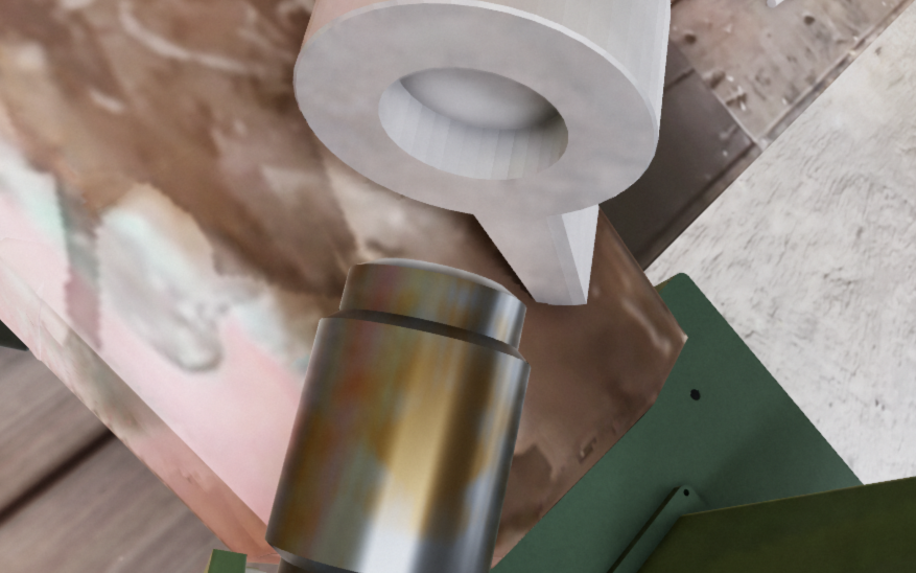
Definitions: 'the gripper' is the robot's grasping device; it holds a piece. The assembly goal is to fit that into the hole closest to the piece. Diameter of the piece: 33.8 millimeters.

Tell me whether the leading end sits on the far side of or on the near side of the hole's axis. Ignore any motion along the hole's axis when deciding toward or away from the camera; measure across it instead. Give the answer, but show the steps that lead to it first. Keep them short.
Leading end at (440, 278), hole at (472, 128)
Gap along the axis ≈ 32.3 mm
Pushed straight in, it lands at (474, 113)
Its miss has a component of 15.1 px to the near side
Scale that way ≈ 3.15 px/mm
Offset = 15.1 / 3.15 = 4.8 mm
=> Near side

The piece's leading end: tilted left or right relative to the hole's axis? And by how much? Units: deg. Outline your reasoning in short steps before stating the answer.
Leading end at (440, 278)
30 mm back along its center line: (398, 465)
If it were straight, that would be at (402, 462)
The difference has a component of 3.5 px left
At about 6.68 px/mm, that's 3.5 / 6.68 = 0.5 mm
Its rear end leans asin(0.5 / 30) = 1° that way, so its leading end points right
=> 1° right

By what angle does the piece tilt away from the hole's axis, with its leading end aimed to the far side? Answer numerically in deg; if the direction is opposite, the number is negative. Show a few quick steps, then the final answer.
If it were straight, the piece would be seen about 66° from end-on
It's seen about 80° from end-on
Its rear end leans 80 - 66 = 14° to the far side, so its leading end points to the near side
=> -14

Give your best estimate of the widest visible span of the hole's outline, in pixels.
192

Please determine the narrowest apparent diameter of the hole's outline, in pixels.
107

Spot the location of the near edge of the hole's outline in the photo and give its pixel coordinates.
(484, 70)

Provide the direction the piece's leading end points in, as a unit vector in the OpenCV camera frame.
[0.21, -0.95, 0.21]
